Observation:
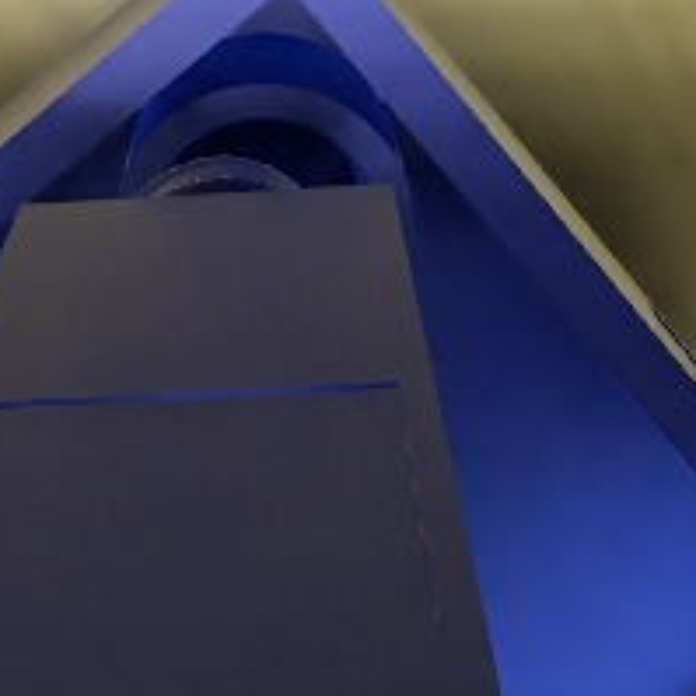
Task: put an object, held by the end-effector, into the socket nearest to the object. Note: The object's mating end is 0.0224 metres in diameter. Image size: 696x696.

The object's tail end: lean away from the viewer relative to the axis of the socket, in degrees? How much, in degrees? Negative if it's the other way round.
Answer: +1
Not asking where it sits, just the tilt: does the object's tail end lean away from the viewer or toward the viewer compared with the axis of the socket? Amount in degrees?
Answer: 1° away
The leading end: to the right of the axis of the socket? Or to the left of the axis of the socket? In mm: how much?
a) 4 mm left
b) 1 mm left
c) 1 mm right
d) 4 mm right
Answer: a
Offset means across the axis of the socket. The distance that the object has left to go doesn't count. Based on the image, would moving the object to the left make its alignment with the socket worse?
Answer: Yes
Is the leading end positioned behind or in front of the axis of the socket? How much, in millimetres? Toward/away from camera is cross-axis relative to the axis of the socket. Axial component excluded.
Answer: 2 mm in front
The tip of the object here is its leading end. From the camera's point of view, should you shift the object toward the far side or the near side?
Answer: The far side
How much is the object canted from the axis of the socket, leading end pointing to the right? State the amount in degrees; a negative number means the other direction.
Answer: 0
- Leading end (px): [224, 253]
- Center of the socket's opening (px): [263, 231]
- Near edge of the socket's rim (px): [266, 117]
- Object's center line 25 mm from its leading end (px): [216, 361]
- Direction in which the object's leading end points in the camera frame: [0.04, -0.37, 0.93]
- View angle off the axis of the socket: 19°
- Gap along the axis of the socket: 14 mm
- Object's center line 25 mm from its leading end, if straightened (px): [218, 355]
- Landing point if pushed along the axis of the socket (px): [227, 208]
